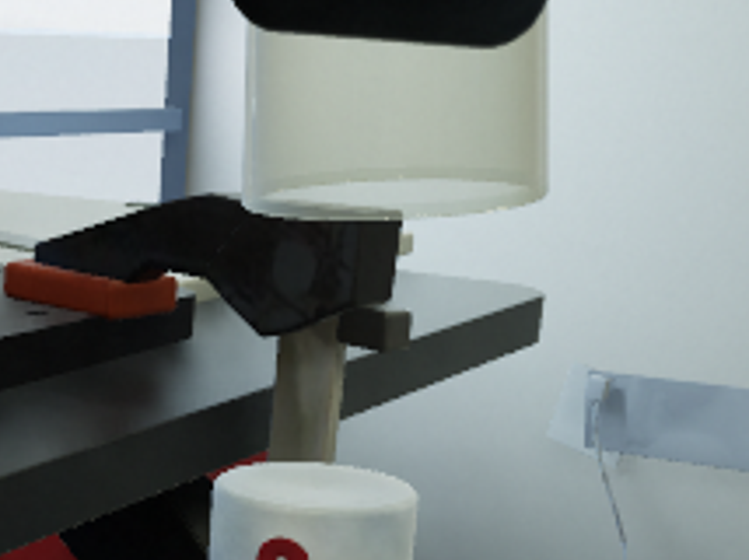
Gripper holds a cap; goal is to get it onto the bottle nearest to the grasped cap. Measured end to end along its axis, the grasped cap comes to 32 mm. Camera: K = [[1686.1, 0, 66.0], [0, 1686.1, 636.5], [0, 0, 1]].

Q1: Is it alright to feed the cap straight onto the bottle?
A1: Not yet. Swing the cap's upper end 5 deg to the right and 3 deg further from the camera, pivoting on its leading end. Shift the cap 4.0 mm to the left and 3.2 mm nearer to the camera. Then push it straight on.
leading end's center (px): (392, 198)
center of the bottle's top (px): (316, 483)
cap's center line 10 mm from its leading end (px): (393, 69)
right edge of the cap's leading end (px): (548, 192)
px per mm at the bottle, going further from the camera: 2.9
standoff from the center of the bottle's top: 23.4 mm
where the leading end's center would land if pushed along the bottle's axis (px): (363, 477)
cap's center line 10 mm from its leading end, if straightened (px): (405, 69)
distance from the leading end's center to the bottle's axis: 5.1 mm
